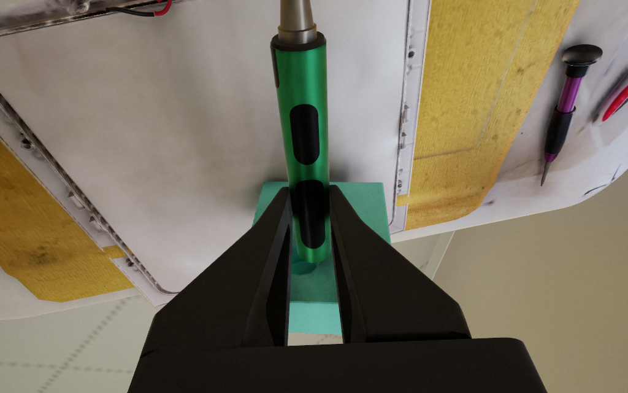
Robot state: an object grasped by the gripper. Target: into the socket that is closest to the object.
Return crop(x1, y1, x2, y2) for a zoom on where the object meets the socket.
crop(220, 130, 400, 310)
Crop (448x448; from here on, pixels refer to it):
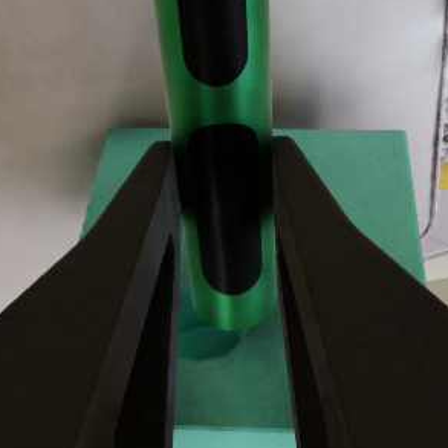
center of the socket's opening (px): [200, 319]
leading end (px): [234, 298]
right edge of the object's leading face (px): [275, 294]
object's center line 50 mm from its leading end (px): [218, 91]
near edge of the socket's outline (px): [203, 360]
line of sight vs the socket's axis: 37 degrees
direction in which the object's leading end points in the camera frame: [0.05, 0.73, 0.68]
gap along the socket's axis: 8.9 mm
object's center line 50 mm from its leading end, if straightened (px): [220, 92]
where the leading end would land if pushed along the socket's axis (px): [236, 326]
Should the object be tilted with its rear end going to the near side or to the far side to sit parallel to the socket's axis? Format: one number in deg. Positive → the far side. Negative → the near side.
0
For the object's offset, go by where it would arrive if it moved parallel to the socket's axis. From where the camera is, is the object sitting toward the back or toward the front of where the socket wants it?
front
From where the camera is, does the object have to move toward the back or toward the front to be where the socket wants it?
back
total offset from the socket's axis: 7.4 mm
